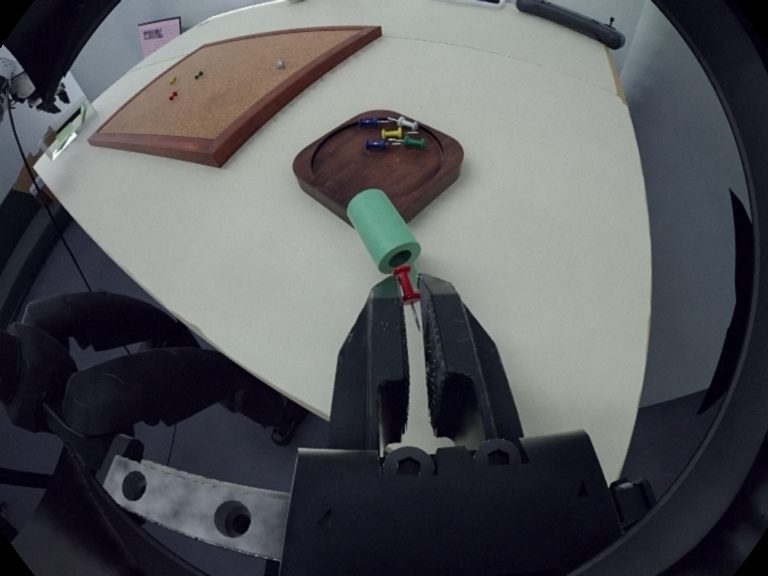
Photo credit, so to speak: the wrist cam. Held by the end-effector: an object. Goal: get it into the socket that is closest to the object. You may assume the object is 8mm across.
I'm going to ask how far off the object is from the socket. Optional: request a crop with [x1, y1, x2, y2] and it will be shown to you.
[310, 230, 460, 380]
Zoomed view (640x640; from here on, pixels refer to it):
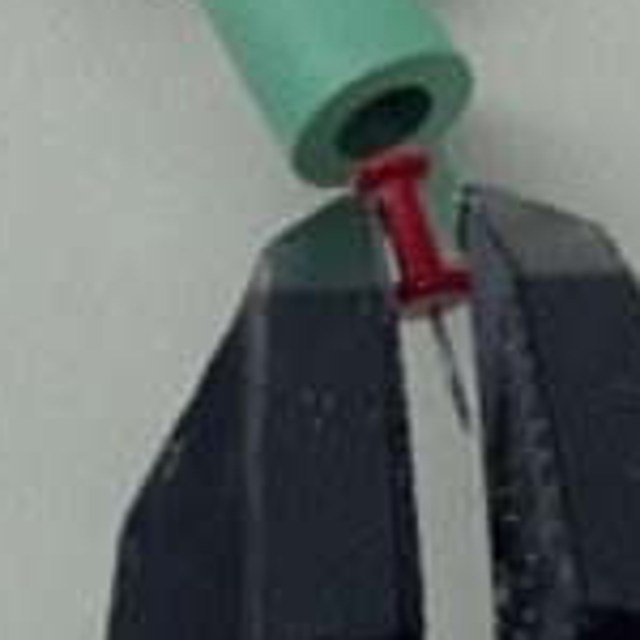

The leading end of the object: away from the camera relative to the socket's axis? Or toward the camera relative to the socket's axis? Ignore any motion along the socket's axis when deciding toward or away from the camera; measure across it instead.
toward

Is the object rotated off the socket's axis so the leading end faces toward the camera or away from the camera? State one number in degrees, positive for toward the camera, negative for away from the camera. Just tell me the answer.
3

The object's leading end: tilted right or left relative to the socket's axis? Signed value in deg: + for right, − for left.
13

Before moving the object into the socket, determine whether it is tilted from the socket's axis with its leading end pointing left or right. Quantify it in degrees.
right, 13 degrees
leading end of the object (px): [389, 164]
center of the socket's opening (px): [384, 123]
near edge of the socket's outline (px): [370, 99]
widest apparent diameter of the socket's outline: 111 px
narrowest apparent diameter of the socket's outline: 54 px
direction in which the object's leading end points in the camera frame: [-0.24, -0.90, 0.36]
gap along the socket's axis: 5 mm
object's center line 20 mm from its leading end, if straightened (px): [508, 364]
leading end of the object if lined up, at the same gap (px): [410, 164]
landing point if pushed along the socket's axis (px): [363, 122]
